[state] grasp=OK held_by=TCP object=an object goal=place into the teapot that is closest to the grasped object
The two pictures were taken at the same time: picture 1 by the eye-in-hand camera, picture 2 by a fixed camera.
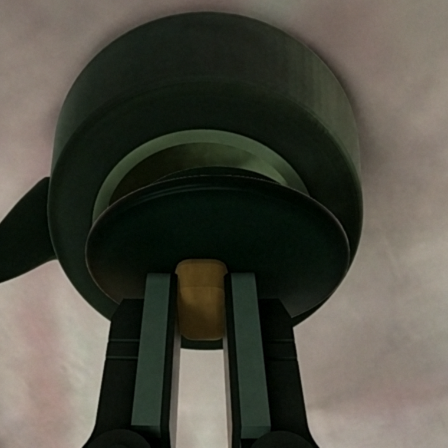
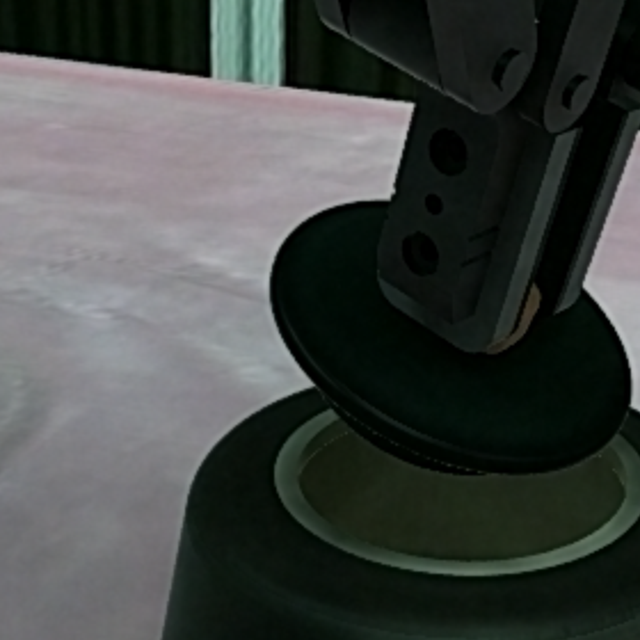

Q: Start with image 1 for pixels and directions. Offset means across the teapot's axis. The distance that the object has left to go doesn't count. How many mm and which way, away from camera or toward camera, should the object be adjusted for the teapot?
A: 10 mm away from the camera.

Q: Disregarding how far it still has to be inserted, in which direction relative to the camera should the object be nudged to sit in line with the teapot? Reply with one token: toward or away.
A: away

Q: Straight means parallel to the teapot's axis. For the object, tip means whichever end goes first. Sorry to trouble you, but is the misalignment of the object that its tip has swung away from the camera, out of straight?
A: No
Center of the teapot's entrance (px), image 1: [202, 233]
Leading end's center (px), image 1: [215, 222]
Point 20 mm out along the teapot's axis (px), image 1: [201, 276]
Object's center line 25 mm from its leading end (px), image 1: [216, 314]
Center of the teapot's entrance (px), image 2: [464, 468]
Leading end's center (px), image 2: [431, 379]
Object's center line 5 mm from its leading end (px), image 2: [442, 357]
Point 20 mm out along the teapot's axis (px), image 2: [471, 355]
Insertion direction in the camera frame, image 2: [-0.09, 0.93, 0.37]
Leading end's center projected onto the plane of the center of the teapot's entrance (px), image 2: [428, 440]
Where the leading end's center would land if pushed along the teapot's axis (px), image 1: [215, 200]
